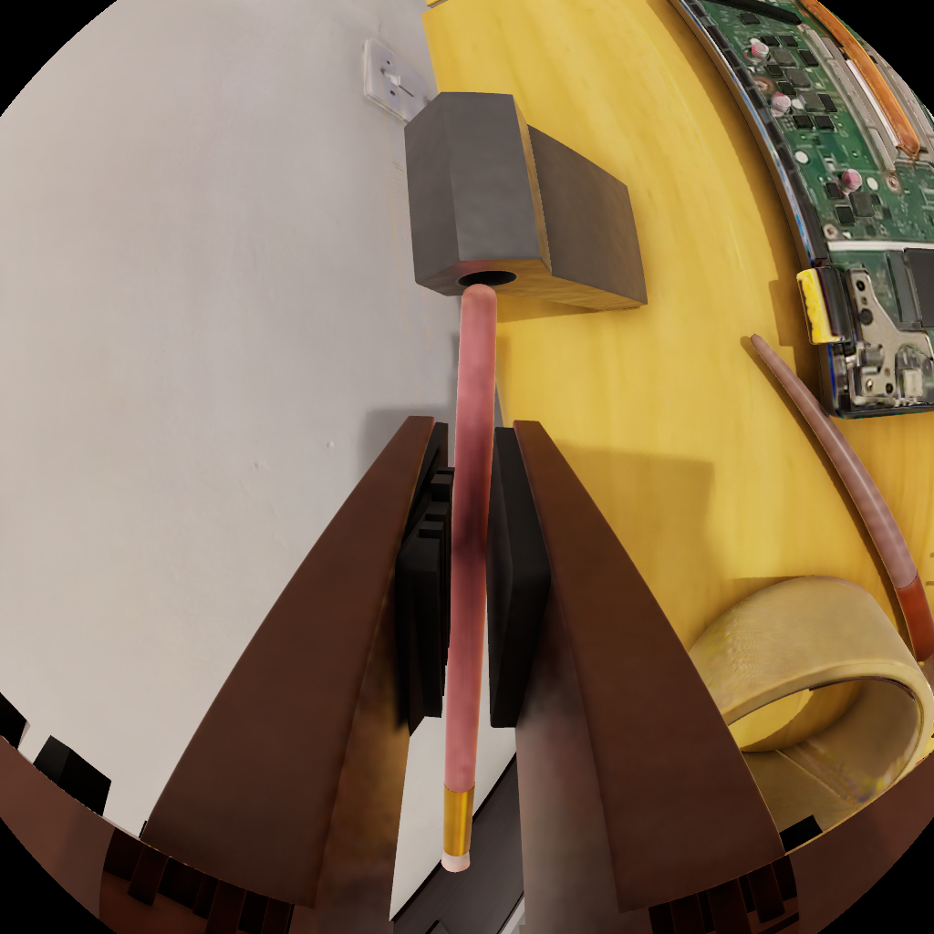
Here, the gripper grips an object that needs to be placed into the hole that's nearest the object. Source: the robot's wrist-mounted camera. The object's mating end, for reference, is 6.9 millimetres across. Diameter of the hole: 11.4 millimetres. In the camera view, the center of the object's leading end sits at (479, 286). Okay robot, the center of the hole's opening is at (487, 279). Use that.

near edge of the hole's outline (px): (486, 270)
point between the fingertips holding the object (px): (470, 495)
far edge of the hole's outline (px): (487, 286)
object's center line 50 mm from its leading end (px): (469, 545)
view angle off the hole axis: 74°
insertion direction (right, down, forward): [-0.09, -0.98, -0.18]
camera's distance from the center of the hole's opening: 8.2 cm
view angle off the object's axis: 66°
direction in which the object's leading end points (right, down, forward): [0.04, -1.00, -0.04]
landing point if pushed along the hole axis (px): (479, 279)
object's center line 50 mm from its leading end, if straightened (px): (502, 534)
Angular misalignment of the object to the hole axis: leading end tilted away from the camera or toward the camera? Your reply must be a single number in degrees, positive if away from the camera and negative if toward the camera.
9
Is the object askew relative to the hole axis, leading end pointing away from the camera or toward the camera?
away
